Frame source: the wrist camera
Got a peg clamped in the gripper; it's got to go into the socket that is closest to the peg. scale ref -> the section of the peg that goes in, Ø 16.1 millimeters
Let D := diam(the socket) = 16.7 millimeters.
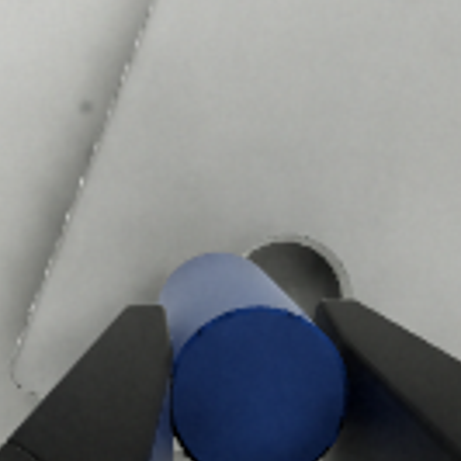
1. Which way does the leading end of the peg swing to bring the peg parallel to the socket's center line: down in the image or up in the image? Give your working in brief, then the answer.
Leading end at (217, 312)
30 mm back along its center line: (241, 355)
If it were straight, that would be at (211, 314)
The difference has a component of 40.8 px down in the image
At about 9.68 px/mm, that's 40.8 / 9.68 = 4.2 mm
Its rear end leans asin(4.2 / 30) = 8° that way, so its leading end points up in the image
Final answer: Down

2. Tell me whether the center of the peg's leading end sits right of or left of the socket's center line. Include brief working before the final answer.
Leading end at (217, 312), socket at (288, 298)
Gap along the axis ≈ 3.2 mm
Pushed straight in, it lands at (218, 312)
Its miss has a component of 70.4 px left
Scale that way ≈ 7.5 px/mm
Offset = 70.4 / 7.5 = 9.4 mm
Final answer: Left

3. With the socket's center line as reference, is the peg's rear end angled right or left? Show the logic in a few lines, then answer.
Leading end at (217, 312)
30 mm back along its center line: (241, 355)
If it were straight, that would be at (211, 314)
The difference has a component of 29.7 px right
At about 9.66 px/mm, that's 29.7 / 9.66 = 3.1 mm
Its rear end leans asin(3.1 / 30) = 6° that way, so its leading end points left
Final answer: Right

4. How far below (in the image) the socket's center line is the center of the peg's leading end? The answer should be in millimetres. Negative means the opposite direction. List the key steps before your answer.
Leading end at (217, 312), socket at (288, 298)
Gap along the axis ≈ 3.2 mm
Pushed straight in, it lands at (218, 312)
Its miss has a component of 14.1 px down in the image
Scale that way ≈ 7.52 px/mm
Offset = 14.1 / 7.52 = 1.9 mm
Final answer: 1.9

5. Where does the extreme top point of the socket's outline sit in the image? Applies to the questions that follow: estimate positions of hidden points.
(288, 234)

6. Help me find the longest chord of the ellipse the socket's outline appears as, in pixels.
127

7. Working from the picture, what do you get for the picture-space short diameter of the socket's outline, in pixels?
123

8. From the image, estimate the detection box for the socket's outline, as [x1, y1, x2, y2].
[225, 235, 350, 361]

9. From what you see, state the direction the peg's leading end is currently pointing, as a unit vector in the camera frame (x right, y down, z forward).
[0.02, -0.15, 0.99]

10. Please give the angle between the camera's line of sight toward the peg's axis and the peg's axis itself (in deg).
10
